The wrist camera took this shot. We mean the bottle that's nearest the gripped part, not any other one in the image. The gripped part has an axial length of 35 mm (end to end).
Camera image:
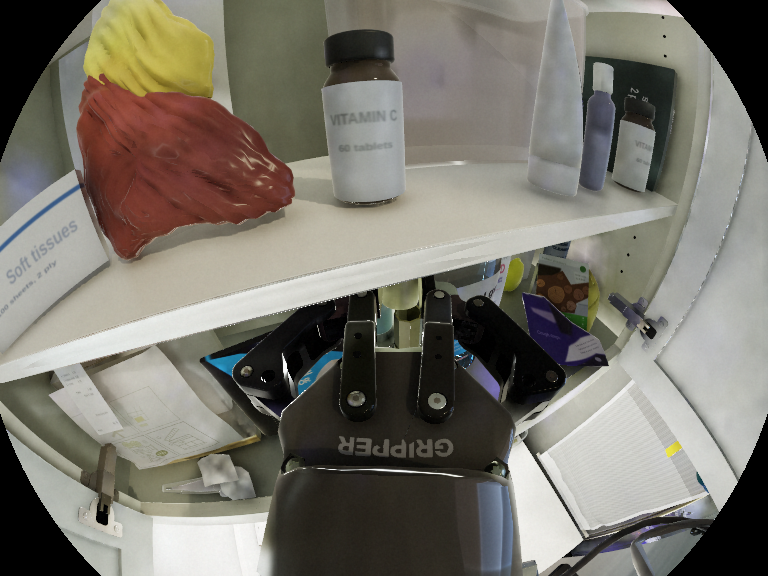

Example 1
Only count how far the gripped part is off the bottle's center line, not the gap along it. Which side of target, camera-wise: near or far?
Near.

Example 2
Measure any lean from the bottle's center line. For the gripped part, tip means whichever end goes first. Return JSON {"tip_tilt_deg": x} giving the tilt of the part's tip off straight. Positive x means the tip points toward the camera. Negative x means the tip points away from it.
{"tip_tilt_deg": 12}

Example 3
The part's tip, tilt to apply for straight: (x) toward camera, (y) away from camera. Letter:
y

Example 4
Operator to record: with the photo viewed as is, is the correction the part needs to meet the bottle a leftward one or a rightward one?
Rightward
